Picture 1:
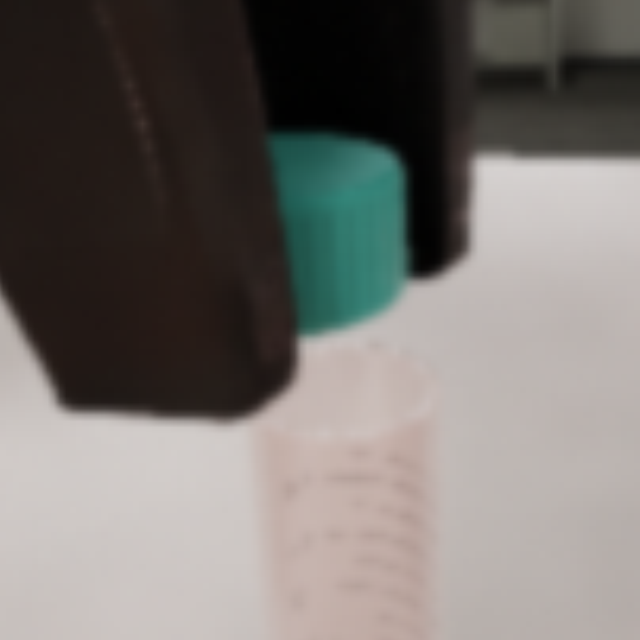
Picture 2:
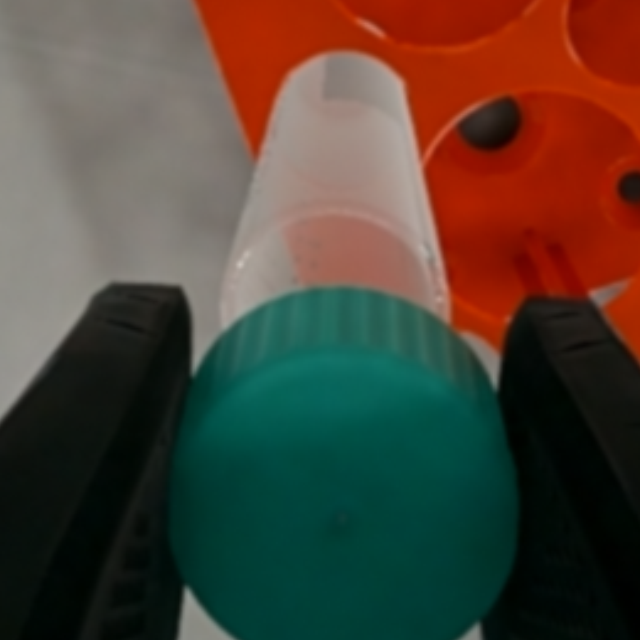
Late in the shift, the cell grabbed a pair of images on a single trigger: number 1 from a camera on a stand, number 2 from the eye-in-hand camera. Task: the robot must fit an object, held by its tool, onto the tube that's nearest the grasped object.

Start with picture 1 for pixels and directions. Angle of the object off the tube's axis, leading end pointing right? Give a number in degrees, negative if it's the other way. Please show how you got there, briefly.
Leading end at (279, 284)
10 mm back along its center line: (273, 170)
If it were straight, that would be at (273, 170)
The difference has a component of 0.2 px right
At about 12.31 px/mm, that's 0.2 / 12.31 = 0.0 mm
Its back end leans asin(0.0 / 10) = 0° that way
Final answer: 0

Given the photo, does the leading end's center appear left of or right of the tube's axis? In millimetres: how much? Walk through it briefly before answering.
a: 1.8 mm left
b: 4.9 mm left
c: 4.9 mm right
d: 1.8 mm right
Leading end at (279, 284), tube at (343, 386)
Gap along the axis ≈ 8.4 mm
Pushed straight on, it lands at (284, 373)
Its miss has a component of 57.9 px left
Scale that way ≈ 11.73 px/mm
Offset = 57.9 / 11.73 = 4.9 mm
Final answer: b

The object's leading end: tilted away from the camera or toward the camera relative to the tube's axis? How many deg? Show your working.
Leading end at (279, 284)
10 mm back along its center line: (273, 170)
If it were straight, that would be at (273, 170)
The difference has a component of 0.1 px away from the camera
At about 3.46 px/mm, that's 0.1 / 3.46 = 0.0 mm
Its back end leans asin(0.0 / 10) = 0° that way
Final answer: 0°

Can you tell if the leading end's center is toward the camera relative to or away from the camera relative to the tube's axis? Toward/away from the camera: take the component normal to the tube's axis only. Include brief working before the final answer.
Picture 1: leading end at (279, 284), tube at (343, 386)
Picture 2: leading end at (341, 437), tube at (334, 310)
Let g be the gap along the axis, d the offset away from picture 1's camera, and s the offset to the right in picture 1
s ≈ -4.9 mm
In picture 1 it looks 8.6 mm out along the axis: 0.87 g + 0.49 d + 0.02 s = 8.6
In picture 2 it looks 0.6 mm across the axis (right is positive): -0.81 d - 0.59 s = 0.6
Solving: g = 8.4 mm, d = 2.8 mm
Final answer: Away
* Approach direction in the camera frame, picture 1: [0.03, 0.96, 0.27]
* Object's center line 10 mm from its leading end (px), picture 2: (340, 516)
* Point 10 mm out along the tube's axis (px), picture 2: (333, 366)
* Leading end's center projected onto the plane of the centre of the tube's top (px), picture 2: (341, 384)
